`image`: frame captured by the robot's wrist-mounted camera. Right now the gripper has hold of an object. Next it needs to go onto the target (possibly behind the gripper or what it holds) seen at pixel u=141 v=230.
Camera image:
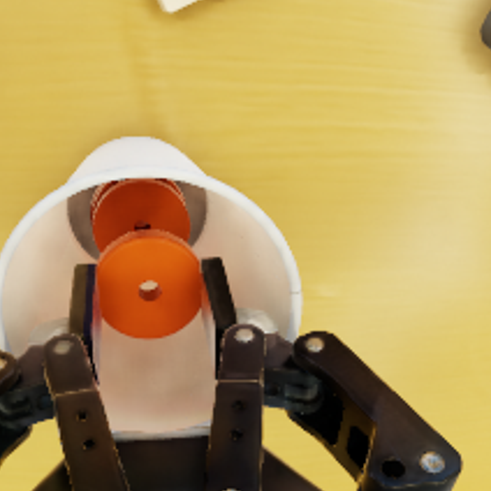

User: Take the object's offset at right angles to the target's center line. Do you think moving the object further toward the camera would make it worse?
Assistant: No
